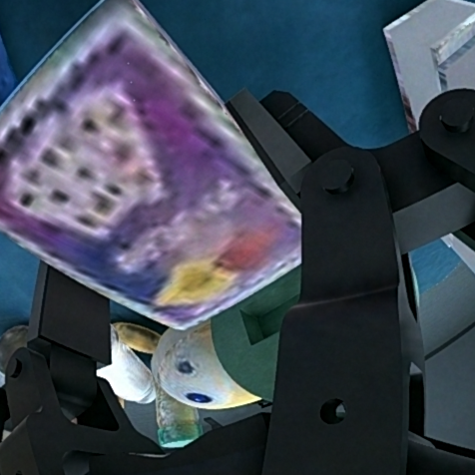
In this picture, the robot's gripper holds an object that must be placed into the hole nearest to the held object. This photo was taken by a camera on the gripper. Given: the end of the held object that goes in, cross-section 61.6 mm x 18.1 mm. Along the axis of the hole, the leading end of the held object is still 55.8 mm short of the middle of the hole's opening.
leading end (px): [247, 274]
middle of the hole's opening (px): [300, 295]
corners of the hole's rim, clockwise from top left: [239, 309], [346, 239], [369, 273], [251, 346]
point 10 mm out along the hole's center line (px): [292, 288]
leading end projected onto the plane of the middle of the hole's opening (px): [308, 315]
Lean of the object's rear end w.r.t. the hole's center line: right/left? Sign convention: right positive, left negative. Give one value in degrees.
1
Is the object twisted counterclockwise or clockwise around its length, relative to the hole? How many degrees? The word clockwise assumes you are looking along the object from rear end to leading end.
counterclockwise, 1°
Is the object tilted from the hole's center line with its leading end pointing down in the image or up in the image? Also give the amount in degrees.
up, 1°
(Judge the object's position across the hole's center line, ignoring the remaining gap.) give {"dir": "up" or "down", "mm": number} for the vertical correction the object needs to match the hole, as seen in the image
{"dir": "up", "mm": 12.1}
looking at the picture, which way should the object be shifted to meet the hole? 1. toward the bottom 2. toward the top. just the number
2
